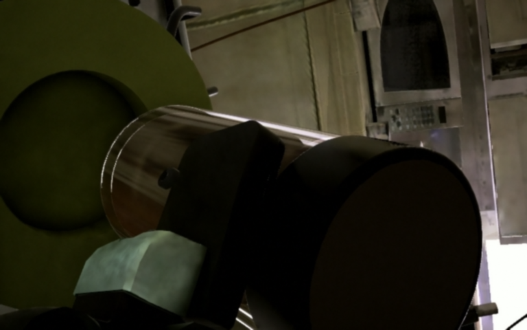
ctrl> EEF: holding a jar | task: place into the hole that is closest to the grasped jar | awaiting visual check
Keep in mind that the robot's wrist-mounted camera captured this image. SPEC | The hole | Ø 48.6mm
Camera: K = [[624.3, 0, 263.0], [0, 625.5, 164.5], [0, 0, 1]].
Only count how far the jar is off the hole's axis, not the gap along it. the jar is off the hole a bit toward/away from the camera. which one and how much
away, 22.4 mm
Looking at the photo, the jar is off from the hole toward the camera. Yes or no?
No
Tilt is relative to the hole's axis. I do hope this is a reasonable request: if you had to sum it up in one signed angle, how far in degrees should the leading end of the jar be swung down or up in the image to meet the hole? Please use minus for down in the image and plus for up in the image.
-3°
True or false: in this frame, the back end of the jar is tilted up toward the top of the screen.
False
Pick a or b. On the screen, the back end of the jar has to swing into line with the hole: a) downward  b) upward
b
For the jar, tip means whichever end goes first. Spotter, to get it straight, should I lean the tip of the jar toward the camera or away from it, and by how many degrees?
Toward the camera, 2°
